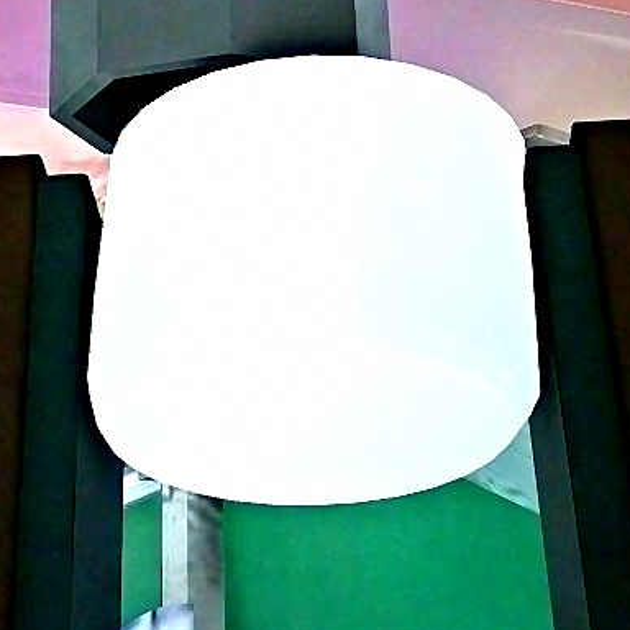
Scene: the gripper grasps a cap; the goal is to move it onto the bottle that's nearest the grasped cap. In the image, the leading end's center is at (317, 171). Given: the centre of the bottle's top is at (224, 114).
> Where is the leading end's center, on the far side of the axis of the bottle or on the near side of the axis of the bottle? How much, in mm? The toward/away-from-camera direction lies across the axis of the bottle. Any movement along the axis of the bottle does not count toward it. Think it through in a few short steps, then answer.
Leading end at (317, 171), bottle at (224, 114)
Gap along the axis ≈ 4.1 mm
Pushed straight on, it lands at (314, 114)
Its miss has a component of 2.3 px to the far side
Scale that way ≈ 4.74 px/mm
Offset = 2.3 / 4.74 = 0.5 mm
Final answer: 0.5 mm to the far side
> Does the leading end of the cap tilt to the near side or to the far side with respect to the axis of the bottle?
far side
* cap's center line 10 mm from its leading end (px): (322, 306)
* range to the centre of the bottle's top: 11.9 cm
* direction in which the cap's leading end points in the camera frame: [0.00, -0.81, 0.59]
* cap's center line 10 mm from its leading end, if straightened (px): (323, 318)
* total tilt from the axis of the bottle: 14°
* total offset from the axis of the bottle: 6.2 mm
